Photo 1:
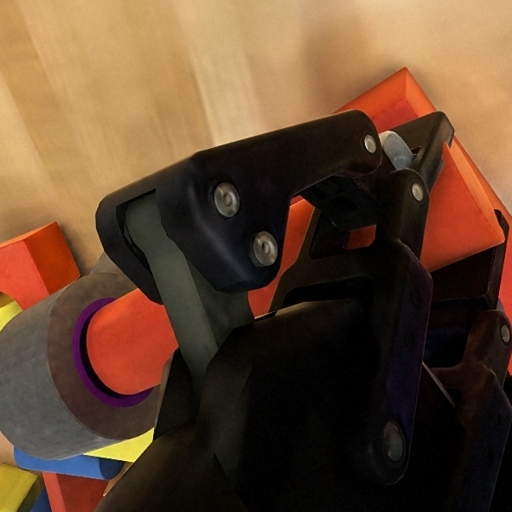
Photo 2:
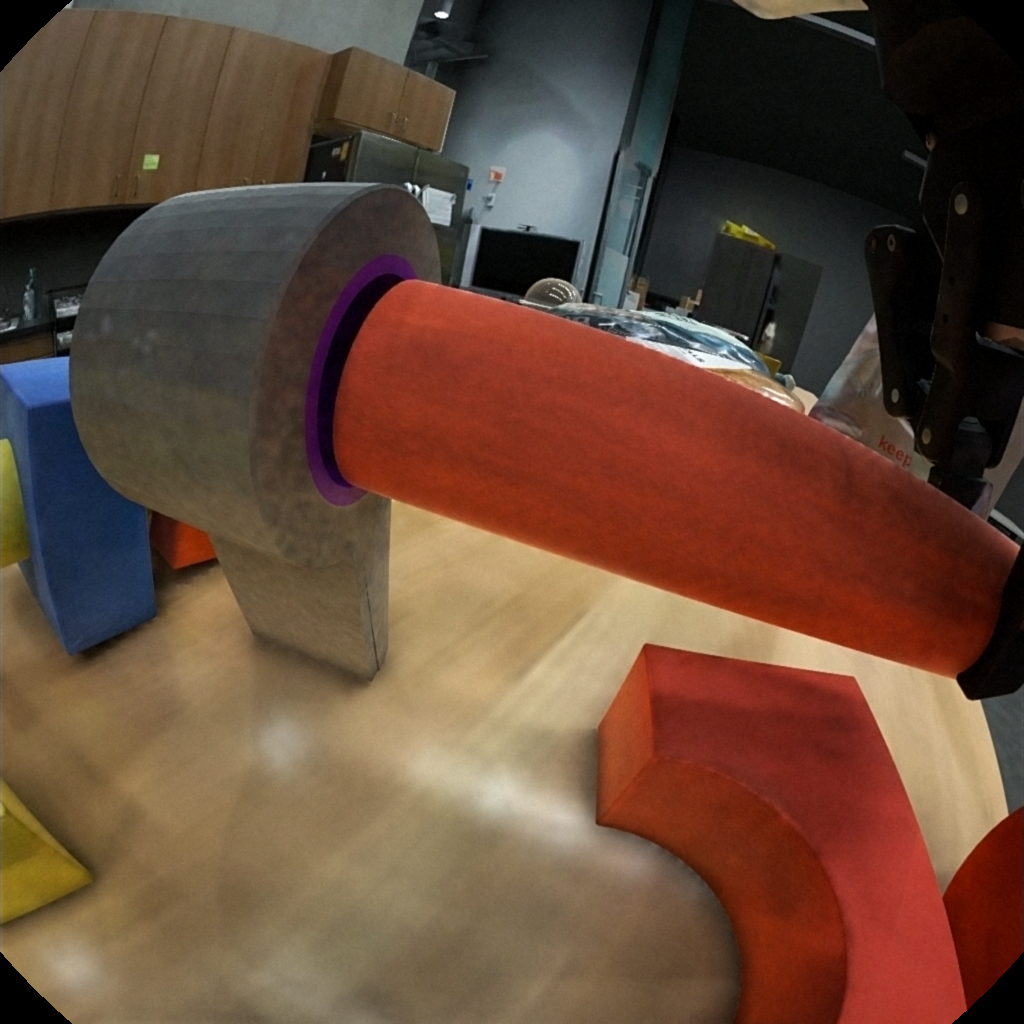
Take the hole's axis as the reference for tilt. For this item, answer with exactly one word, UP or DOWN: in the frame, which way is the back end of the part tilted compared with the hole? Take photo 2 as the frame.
DOWN
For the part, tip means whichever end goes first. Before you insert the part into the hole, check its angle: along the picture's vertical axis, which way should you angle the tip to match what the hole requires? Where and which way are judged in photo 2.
Down
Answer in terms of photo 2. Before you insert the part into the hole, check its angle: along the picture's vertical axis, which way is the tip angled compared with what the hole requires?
Up
